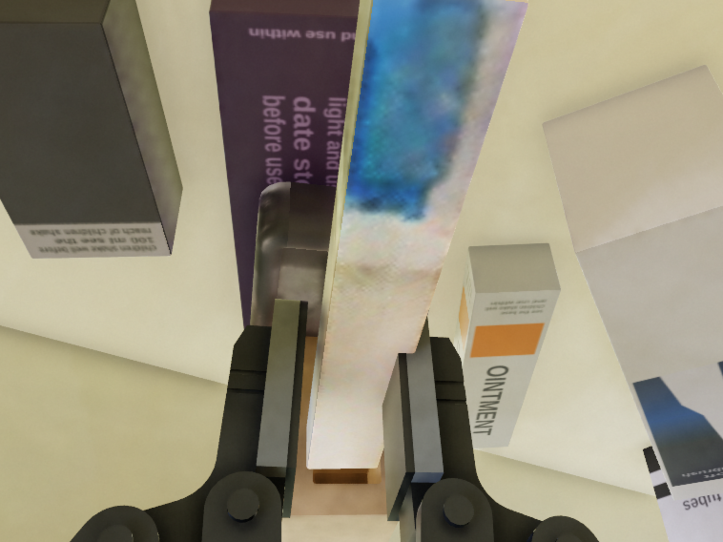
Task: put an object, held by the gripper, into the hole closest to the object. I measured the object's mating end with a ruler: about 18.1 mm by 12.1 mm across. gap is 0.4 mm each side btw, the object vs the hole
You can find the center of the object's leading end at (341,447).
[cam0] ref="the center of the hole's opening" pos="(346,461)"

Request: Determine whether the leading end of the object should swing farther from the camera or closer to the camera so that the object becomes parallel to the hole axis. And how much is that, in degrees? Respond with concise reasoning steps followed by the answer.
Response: If it were straight, the object would be seen about 24° from end-on
It's seen about 25° from end-on
Its rear end leans 25 - 24 = 1° farther from the camera, so its leading end points closer to the camera
So: Farther, 1°
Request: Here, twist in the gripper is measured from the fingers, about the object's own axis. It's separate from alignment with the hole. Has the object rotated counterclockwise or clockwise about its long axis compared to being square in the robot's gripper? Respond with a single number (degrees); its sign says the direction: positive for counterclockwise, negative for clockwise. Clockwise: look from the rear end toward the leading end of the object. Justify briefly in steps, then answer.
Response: Across its leading end, its midline runs from (306,447) to (376,446)
Square in the fingers, that would run from (306,445) to (376,448)
So it's rolled about 3° counterclockwise
So: 3
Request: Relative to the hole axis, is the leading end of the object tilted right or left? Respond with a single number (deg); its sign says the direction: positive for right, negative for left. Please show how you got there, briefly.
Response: Leading end at (341,447)
50 mm back along its center line: (365,343)
If it were straight, that would be at (368,345)
The difference has a component of 3.5 px left
At about 4.9 px/mm, that's 3.5 / 4.9 = 0.7 mm
Its rear end leans asin(0.7 / 50) = 1° that way, so its leading end points right
So: 1
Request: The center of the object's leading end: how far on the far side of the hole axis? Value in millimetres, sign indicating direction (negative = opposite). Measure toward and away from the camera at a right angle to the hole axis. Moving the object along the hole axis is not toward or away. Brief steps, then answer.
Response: Leading end at (341,447), hole at (346,461)
Gap along the axis ≈ 16.5 mm
Pushed straight in, it lands at (335,472)
Its miss has a component of 13.9 px closer to the camera
Scale that way ≈ 3.49 px/mm
Offset = 13.9 / 3.49 = 4.0 mm
So: -4.0
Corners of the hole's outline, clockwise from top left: (313,439), (379,439), (381,483), (312,483)
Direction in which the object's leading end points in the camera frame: [-0.15, 0.64, 0.76]
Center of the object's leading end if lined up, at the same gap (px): (354,435)
